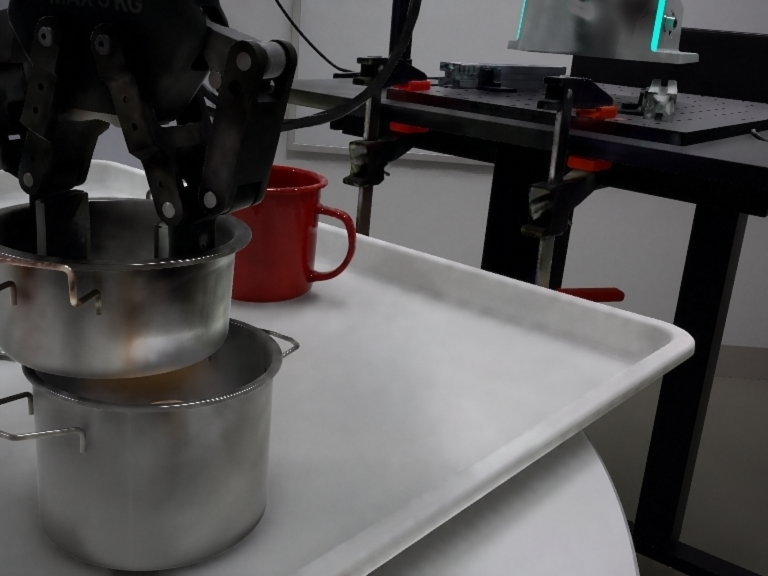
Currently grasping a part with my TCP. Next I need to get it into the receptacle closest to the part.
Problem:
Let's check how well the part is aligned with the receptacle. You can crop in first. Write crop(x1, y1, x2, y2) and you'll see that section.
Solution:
crop(0, 110, 390, 500)
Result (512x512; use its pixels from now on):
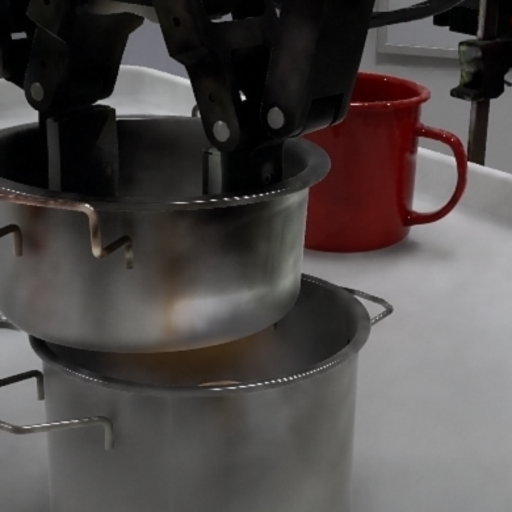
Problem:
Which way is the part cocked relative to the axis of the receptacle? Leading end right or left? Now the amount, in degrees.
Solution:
0 degrees
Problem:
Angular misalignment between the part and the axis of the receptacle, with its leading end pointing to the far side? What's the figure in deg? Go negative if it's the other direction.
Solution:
0
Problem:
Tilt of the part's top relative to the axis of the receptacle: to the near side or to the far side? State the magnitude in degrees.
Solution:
0 degrees
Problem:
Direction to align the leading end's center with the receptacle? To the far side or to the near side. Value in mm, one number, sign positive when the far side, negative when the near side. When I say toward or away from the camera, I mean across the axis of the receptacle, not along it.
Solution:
-10.9
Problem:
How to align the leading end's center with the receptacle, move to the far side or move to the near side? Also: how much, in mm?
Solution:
10.9 mm to the near side
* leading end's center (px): (152, 299)
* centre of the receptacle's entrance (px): (206, 317)
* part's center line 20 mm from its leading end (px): (152, 235)
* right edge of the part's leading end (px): (293, 296)
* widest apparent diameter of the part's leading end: 292 px
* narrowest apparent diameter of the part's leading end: 102 px
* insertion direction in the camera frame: [-0.08, 0.95, 0.31]
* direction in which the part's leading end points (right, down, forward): [-0.08, 0.95, 0.30]
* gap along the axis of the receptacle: 1.6 mm
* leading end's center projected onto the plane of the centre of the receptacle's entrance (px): (153, 304)
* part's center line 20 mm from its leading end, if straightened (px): (151, 236)
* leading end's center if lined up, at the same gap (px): (206, 312)
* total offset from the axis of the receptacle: 18.6 mm
